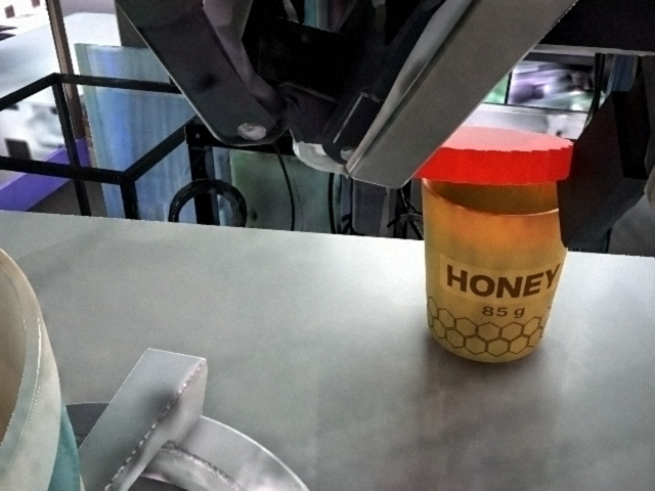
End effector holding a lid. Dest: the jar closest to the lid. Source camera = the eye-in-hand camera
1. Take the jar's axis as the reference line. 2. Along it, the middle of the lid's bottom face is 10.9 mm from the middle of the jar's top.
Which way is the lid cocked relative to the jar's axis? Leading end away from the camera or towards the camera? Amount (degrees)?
Towards, 15.0 deg
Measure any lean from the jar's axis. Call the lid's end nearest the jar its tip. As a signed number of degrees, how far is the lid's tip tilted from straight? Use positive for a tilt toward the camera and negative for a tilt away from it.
+15.0°
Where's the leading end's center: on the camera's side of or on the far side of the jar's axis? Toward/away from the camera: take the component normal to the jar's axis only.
Camera's side
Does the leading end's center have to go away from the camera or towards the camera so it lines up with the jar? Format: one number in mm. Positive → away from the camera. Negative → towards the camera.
+17.6
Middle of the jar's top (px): [501, 178]
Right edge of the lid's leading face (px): [570, 173]
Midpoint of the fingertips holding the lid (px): [464, 208]
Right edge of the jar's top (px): [585, 185]
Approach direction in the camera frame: [0.02, 0.86, 0.52]
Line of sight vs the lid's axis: 80.8 deg
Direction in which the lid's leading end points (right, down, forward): [-0.03, 0.96, 0.28]
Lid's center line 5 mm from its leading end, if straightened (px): [470, 148]
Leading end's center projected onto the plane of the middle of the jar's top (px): [464, 203]
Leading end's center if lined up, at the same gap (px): [505, 142]
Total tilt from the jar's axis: 15.0 deg
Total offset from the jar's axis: 19.7 mm
